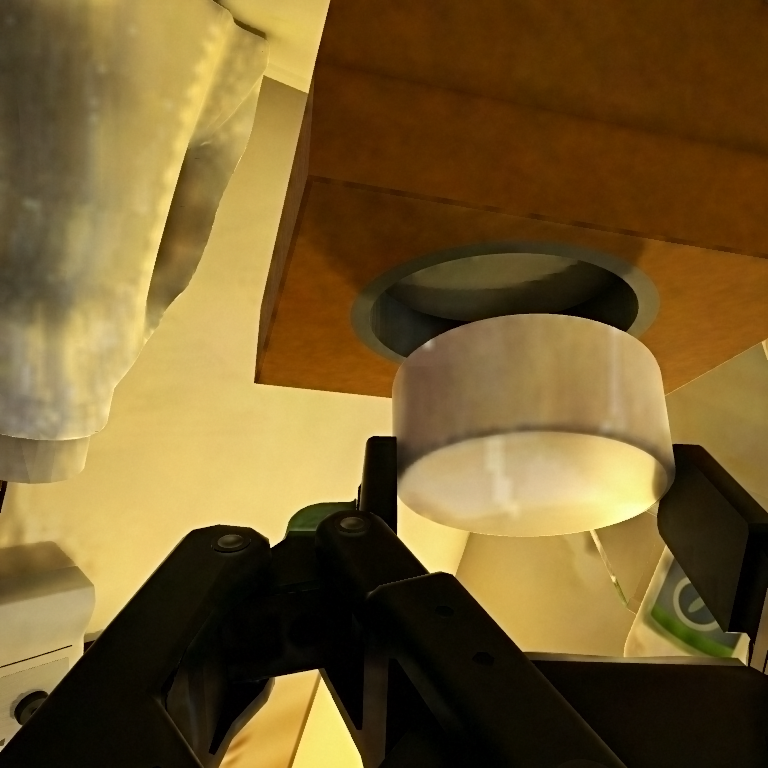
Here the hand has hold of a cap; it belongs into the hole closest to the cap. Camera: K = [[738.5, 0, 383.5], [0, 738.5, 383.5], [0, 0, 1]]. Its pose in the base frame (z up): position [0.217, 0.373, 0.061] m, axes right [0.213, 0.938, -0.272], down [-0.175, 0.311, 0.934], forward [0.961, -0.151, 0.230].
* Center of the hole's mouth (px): [500, 322]
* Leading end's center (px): [522, 387]
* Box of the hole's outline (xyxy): [369, 253, 638, 371]
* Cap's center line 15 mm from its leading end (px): [526, 444]
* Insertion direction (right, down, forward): [0.02, -0.93, 0.36]
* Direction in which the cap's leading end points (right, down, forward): [0.03, -0.86, 0.51]
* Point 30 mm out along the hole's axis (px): [505, 438]
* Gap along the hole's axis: 18.0 mm
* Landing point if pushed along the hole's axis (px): [518, 319]

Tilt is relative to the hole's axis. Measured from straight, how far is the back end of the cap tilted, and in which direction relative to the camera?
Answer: 10°, toward the camera

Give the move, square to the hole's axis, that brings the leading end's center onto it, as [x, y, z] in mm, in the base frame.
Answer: [0.8, -4.0, 2.2]

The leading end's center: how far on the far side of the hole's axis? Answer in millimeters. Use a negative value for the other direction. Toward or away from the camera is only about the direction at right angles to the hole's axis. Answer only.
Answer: -1.2

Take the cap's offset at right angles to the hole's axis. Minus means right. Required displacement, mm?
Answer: 4.5 mm

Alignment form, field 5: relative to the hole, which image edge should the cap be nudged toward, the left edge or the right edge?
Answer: Left edge

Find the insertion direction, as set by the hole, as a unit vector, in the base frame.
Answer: [0.51, -0.33, -0.79]

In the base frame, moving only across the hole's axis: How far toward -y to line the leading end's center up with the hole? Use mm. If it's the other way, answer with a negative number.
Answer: +4.0

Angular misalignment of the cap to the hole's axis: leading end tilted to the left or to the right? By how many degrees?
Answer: 1 degree left

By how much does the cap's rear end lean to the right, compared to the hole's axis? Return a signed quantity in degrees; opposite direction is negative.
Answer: +1
